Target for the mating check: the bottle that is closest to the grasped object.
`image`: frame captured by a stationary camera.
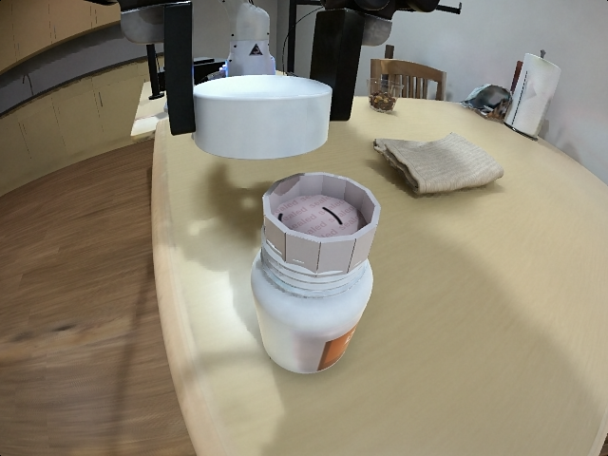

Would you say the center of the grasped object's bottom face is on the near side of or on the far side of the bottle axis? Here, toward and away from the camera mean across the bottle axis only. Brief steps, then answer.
Leading end at (260,132), bottle at (322,200)
Gap along the axis ≈ 16.9 mm
Pushed straight on, it lands at (262,175)
Its miss has a component of 23.9 px to the far side
Scale that way ≈ 1.56 px/mm
Offset = 23.9 / 1.56 = 15.3 mm
Final answer: Far side
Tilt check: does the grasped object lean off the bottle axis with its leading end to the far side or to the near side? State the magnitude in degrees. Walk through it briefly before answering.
If it were straight, the grasped object would be seen about 70° from end-on
It's seen about 70° from end-on
Its back end leans 70 - 70 = 0°
Final answer: 0°
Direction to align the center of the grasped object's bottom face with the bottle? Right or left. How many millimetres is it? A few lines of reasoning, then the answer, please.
Leading end at (260,132), bottle at (322,200)
Gap along the axis ≈ 16.9 mm
Pushed straight on, it lands at (262,175)
Its miss has a component of 60.4 px left
Scale that way ≈ 2.94 px/mm
Offset = 60.4 / 2.94 = 20.5 mm
Final answer: Right, 20.5 mm
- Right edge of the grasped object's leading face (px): (326,135)
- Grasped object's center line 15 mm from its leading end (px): (261,88)
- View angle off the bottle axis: 55°
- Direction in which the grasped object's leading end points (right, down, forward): [-0.07, 0.76, 0.65]
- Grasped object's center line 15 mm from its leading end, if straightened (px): (259,88)
